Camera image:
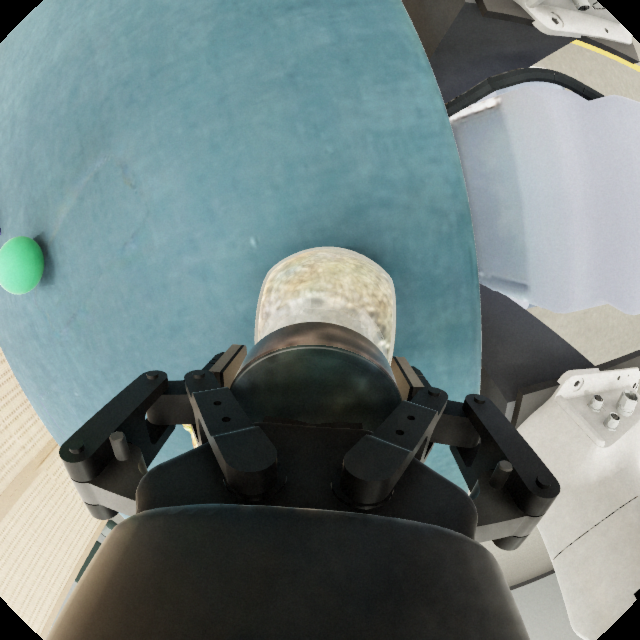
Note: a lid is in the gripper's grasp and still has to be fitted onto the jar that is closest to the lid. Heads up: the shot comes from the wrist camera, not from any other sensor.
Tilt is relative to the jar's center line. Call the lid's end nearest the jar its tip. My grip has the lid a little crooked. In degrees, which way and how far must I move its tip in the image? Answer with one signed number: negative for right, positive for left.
-3°
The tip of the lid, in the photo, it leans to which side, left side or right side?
left
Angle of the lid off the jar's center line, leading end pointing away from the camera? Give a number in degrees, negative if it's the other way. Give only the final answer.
4
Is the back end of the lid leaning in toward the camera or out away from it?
toward
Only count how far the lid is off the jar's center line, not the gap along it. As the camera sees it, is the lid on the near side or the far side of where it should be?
the far side
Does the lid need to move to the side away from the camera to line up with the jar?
No
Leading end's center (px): (315, 395)
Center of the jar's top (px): (316, 384)
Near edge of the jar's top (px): (327, 320)
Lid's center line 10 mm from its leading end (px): (314, 410)
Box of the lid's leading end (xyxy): [238, 321, 394, 450]
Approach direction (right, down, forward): [0.09, -0.39, 0.92]
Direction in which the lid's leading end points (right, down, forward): [0.02, -0.33, 0.94]
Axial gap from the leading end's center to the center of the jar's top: 5.7 mm
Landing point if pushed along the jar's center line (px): (317, 387)
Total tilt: 5 deg
